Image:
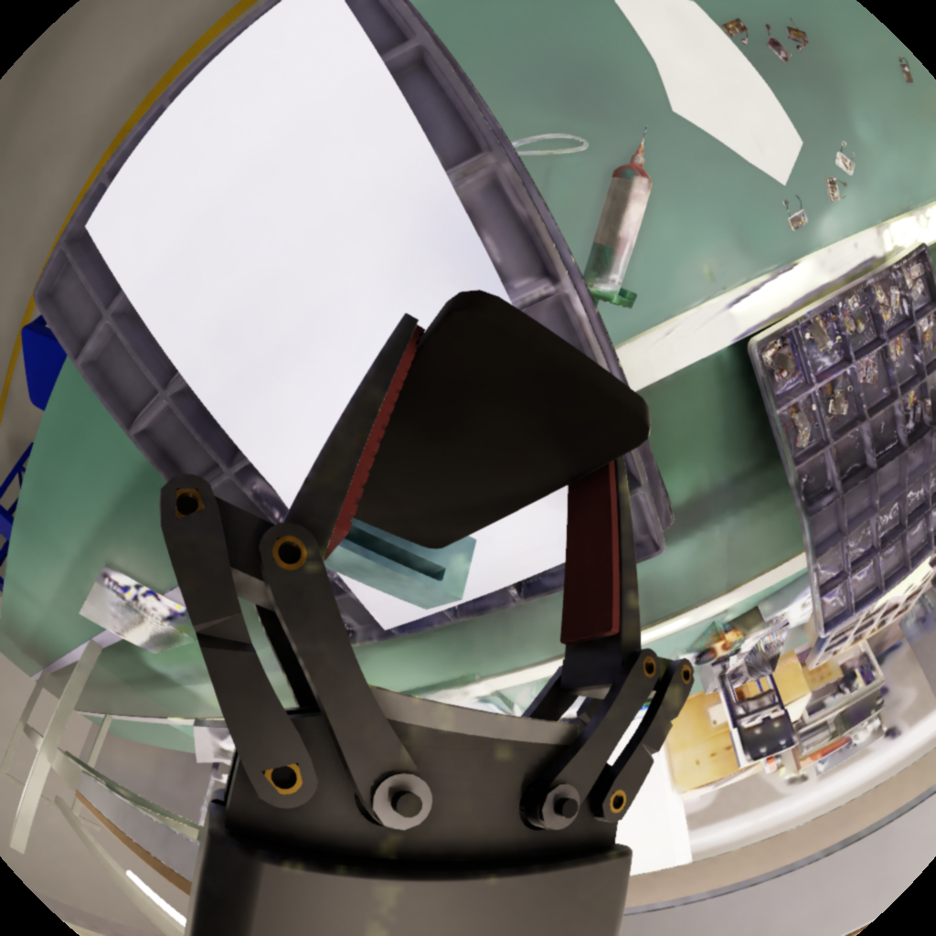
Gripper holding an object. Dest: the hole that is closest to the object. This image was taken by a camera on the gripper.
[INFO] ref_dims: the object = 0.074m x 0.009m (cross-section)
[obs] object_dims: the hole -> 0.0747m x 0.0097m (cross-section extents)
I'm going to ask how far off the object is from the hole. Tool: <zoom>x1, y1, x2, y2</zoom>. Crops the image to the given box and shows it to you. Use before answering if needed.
<zoom>180, 160, 660, 640</zoom>
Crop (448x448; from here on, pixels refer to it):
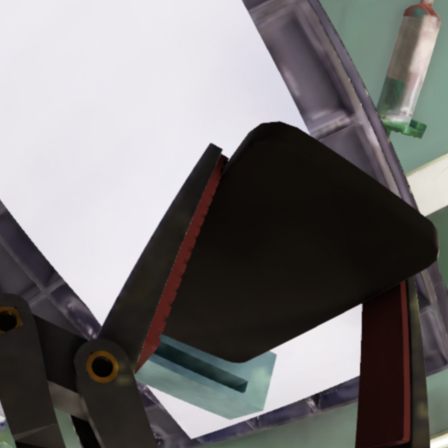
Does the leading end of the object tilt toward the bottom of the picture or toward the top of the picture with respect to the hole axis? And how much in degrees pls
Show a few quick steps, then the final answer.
Leading end at (186, 338)
50 mm back along its center line: (220, 310)
If it were straight, that would be at (220, 308)
The difference has a component of 2.4 px toward the bottom of the picture
At about 1.86 px/mm, that's 2.4 / 1.86 = 1.3 mm
Its tail end leans asin(1.3 / 50) = 1° that way, so its leading end points toward the top of the picture
Final answer: 1 deg up
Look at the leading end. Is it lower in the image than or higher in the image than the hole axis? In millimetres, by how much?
10.3 mm higher
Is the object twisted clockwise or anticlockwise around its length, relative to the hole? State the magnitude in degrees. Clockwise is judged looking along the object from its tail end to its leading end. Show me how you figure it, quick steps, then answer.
Across its leading end, its midline runs from (137, 316) to (233, 357)
Matched to the hole, that would run from (138, 314) to (233, 360)
So it's rolled about 3° anticlockwise
Final answer: 3 deg anticlockwise
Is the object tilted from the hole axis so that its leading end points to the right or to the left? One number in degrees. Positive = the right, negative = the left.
0
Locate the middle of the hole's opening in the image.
(196, 365)
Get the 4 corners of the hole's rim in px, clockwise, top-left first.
(146, 334), (248, 381), (244, 394), (141, 347)
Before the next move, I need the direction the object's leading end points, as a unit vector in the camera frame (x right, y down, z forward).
[-0.50, 0.38, 0.78]
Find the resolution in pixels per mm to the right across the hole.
1.5
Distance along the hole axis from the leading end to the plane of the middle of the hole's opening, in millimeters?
18.2 mm
